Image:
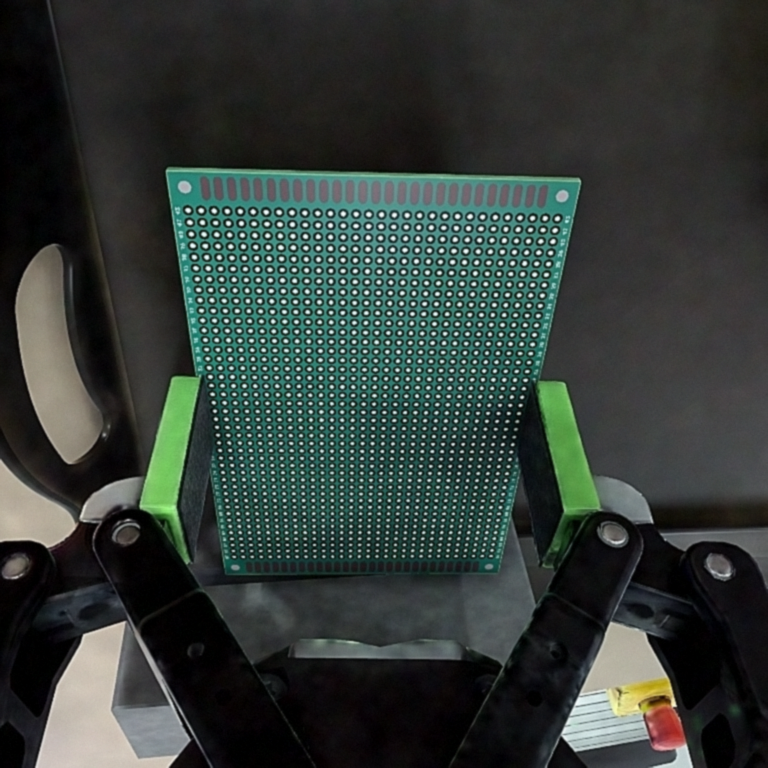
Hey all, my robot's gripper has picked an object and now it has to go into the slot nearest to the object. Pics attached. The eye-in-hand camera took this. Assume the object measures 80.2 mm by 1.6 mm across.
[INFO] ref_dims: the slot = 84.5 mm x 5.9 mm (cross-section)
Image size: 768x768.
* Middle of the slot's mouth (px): (333, 569)
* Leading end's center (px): (363, 572)
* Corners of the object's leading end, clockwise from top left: (226, 570), (497, 569), (497, 573), (225, 574)
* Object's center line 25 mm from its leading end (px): (365, 513)
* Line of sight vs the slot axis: 30.8 degrees
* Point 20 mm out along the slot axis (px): (333, 531)
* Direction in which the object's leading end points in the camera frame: [-0.04, 0.80, 0.60]
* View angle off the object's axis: 38.3 degrees
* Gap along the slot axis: 2 mm
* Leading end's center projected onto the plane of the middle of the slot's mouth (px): (362, 575)
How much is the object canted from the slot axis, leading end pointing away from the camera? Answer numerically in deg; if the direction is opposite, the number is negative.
-7.7
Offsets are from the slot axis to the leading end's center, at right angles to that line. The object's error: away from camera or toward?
Toward the camera.
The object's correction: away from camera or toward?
Away from the camera.
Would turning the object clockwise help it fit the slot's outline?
No.
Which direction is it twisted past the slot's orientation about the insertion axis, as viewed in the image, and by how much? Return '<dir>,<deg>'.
clockwise,4.1
